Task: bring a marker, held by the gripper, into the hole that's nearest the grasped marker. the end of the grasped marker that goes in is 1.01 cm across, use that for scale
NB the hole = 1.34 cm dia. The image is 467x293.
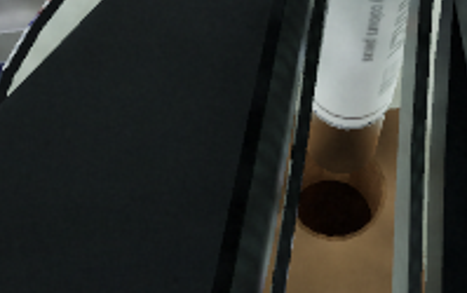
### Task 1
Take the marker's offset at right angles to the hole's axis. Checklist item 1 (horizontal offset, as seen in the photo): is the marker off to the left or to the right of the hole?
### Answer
Right
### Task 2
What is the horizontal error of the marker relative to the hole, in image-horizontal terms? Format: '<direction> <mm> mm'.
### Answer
right 1 mm
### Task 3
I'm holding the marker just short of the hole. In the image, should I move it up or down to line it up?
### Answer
down
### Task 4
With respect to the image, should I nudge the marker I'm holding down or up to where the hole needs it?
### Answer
down
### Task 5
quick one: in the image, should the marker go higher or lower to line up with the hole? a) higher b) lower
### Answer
b
